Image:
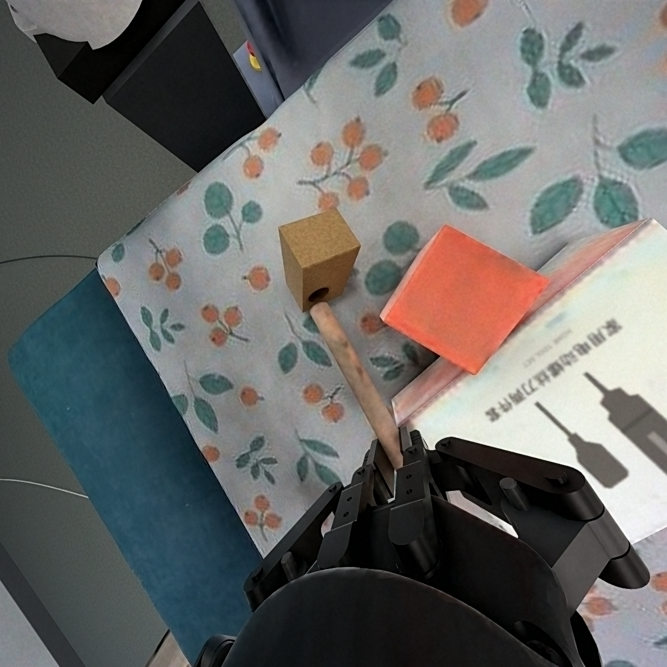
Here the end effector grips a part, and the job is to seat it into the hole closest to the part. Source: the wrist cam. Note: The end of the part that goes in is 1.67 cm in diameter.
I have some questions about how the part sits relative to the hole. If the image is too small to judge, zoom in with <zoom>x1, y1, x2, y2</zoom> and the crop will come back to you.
<zoom>270, 280, 380, 390</zoom>
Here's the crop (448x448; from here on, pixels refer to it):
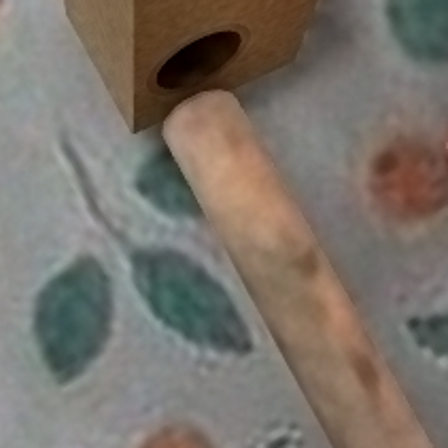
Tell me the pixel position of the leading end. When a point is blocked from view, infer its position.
(190, 101)
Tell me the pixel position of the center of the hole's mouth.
(199, 60)
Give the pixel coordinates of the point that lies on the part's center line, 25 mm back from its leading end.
(249, 207)
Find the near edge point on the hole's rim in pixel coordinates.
(190, 43)
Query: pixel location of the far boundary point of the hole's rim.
(207, 76)
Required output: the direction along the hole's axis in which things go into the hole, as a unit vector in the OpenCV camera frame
[-0.49, -0.85, 0.19]
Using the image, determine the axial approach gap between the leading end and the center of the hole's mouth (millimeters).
3.4 mm
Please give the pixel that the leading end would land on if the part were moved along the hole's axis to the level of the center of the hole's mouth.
(182, 87)
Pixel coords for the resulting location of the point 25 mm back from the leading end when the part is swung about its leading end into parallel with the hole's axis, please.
(250, 206)
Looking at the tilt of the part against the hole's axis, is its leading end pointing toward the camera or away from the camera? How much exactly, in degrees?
Toward, 2.5°
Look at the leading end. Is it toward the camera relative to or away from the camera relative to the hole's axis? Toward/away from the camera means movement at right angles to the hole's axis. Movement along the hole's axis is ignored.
Away
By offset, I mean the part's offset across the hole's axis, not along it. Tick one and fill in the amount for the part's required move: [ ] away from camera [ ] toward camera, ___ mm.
Toward camera, 8.1 mm
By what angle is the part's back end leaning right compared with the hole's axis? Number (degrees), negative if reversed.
-0.7
